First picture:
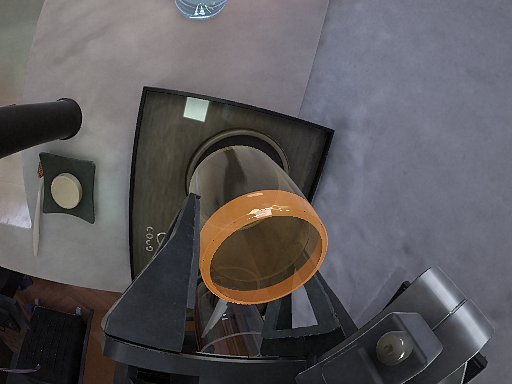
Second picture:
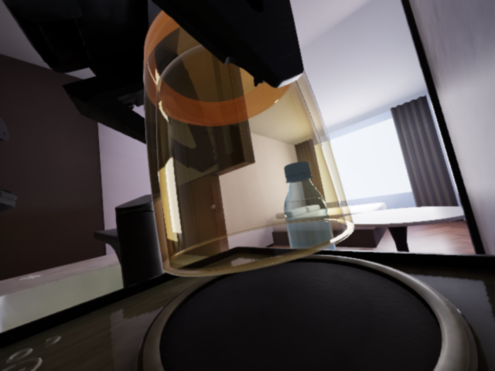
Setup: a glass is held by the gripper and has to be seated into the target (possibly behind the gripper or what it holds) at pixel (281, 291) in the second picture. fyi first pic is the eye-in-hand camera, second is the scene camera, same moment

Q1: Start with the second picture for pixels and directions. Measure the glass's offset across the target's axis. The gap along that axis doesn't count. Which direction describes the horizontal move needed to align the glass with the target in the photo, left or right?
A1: Right
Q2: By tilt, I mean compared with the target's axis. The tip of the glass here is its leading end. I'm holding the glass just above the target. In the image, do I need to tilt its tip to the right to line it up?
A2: No
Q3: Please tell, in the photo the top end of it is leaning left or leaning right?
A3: left
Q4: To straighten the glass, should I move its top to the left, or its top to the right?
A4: Top to the right
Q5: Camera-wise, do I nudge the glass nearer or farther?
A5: nearer
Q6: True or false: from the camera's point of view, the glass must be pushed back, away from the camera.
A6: False
